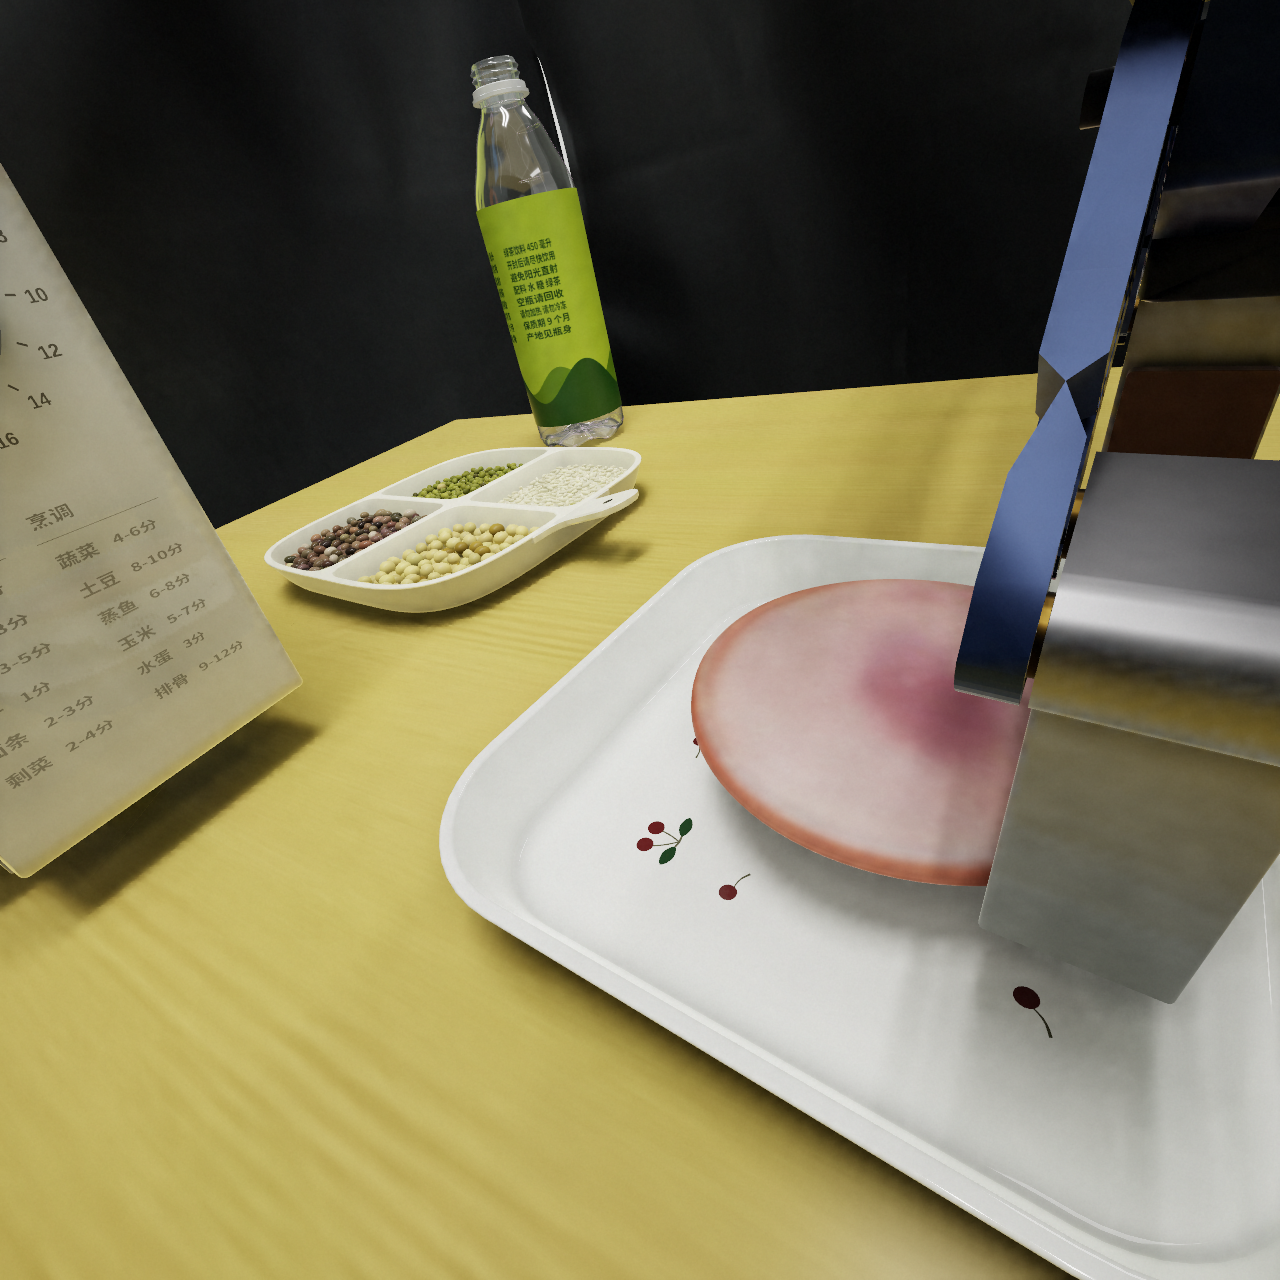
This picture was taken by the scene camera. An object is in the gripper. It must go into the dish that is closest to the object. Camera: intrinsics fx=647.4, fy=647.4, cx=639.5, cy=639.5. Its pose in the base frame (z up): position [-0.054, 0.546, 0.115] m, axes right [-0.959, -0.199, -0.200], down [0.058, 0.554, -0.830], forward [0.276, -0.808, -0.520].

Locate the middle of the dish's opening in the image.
(878, 705)
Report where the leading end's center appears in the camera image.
(907, 700)
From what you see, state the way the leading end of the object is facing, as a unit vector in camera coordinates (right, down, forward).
[0.13, 0.82, 0.56]
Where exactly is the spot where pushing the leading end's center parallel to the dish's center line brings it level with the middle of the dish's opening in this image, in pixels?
(907, 713)
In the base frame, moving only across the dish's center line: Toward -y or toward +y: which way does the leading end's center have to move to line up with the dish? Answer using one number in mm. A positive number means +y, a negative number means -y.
-2.7
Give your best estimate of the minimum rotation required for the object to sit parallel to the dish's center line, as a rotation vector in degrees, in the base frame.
[1, 4, 0]
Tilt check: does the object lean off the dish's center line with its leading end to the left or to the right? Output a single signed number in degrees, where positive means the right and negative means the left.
-4
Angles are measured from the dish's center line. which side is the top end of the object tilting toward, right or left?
right
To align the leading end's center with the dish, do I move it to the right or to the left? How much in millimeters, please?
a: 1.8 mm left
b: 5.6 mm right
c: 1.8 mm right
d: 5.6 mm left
d
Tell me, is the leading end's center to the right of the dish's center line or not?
Yes
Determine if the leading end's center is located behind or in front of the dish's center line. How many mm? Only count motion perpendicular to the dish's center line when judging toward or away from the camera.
2.1 mm in front
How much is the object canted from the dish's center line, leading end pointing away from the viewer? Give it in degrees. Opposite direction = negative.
1
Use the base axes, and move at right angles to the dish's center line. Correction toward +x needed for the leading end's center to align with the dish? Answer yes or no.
Yes
